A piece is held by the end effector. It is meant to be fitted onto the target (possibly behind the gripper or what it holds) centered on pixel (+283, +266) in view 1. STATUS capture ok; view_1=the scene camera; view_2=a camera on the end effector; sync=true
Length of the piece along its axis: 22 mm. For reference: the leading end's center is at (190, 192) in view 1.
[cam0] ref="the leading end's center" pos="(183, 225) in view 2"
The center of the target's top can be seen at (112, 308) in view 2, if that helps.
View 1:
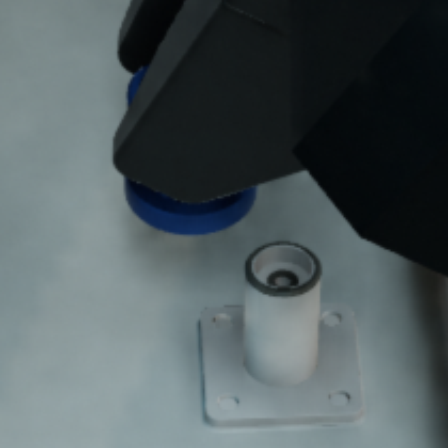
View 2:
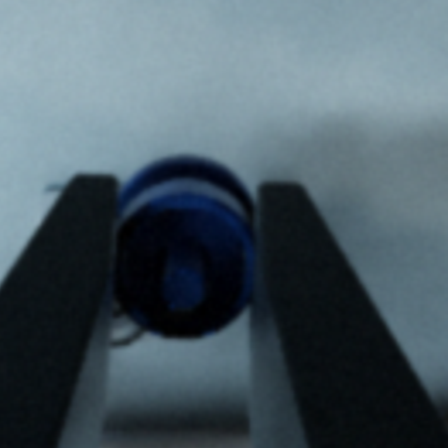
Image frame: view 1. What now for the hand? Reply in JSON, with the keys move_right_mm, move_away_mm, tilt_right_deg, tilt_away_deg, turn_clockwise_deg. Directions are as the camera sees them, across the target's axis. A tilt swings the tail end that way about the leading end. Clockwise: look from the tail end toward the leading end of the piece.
{"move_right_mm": 10.2, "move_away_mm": -6.6, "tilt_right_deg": 0, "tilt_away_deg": 0, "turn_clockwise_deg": 0}
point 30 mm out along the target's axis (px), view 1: (289, 62)
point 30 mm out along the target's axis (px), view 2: (96, 420)
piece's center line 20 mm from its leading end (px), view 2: (184, 284)
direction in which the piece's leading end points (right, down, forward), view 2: [-0.06, -0.07, 1.00]
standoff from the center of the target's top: 4.8 mm
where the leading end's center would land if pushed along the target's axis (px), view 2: (183, 213)
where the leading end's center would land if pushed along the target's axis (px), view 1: (190, 223)
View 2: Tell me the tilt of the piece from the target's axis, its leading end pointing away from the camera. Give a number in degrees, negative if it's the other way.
0
